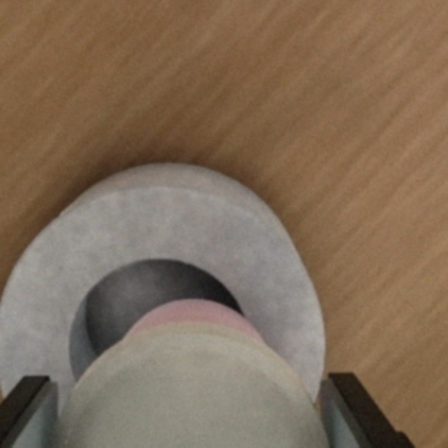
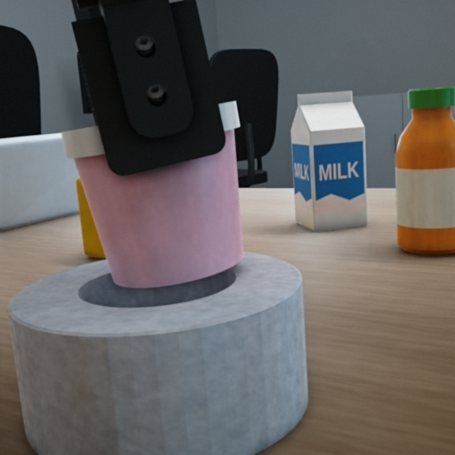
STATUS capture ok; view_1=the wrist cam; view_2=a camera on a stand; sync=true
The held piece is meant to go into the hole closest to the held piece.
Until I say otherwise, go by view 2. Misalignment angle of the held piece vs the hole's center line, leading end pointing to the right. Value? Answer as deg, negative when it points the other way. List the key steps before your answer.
Leading end at (178, 265)
30 mm back along its center line: (161, 177)
If it were straight, that would be at (170, 176)
The difference has a component of 9.5 px to the left
At about 3.08 px/mm, that's 9.5 / 3.08 = 3.1 mm
Its tail end leans asin(3.1 / 30) = 6° that way, so its leading end points to the right
Answer: 6
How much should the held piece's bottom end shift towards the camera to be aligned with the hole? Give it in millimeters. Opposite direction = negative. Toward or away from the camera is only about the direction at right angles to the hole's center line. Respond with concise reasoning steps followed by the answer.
View 2: leading end at (178, 265), hole at (157, 282)
View 1: leading end at (192, 381), hole at (159, 348)
Let g be the gap along the axis, d the offset away from view 2's camera, and s the offset to the right in view 2
s ≈ 7.3 mm
In view 2 it looks 4.8 mm out along the axis: 0.96 g + 0.26 d = 4.8
In view 1 it looks 10.6 mm across the axis (right is positive): 1.0 d + 0.09 s = 10.6
Solving: g = 2.3 mm, d = 9.9 mm
Answer: 9.9
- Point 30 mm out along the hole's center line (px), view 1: (148, 405)
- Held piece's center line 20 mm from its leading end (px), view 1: (191, 413)
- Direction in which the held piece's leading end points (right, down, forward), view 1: [-0.01, 0.06, 1.00]
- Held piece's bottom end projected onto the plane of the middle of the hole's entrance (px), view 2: (179, 272)
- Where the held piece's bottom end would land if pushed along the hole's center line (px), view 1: (193, 377)
